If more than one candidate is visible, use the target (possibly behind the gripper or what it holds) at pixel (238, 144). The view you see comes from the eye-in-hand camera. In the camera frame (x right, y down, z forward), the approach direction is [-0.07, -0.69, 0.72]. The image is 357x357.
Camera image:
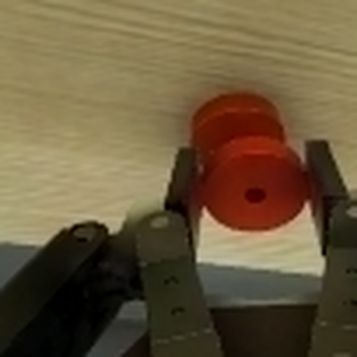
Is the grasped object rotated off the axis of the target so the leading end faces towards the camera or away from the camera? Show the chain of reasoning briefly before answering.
If it were straight, the grasped object would be seen about 51° from end-on
It's seen about 40° from end-on
Its tail end leans 51 - 40 = 11° towards the camera, so its leading end points away from the camera
So: Away

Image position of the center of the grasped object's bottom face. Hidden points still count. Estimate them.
(253, 176)

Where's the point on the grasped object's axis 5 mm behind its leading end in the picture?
(254, 186)

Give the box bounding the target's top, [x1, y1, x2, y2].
[190, 109, 286, 175]

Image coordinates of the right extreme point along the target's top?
(287, 137)

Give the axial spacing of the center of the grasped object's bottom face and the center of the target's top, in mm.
15.8

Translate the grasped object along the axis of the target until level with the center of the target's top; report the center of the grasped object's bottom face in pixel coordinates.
(248, 144)

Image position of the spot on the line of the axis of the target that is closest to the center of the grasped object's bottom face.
(243, 177)
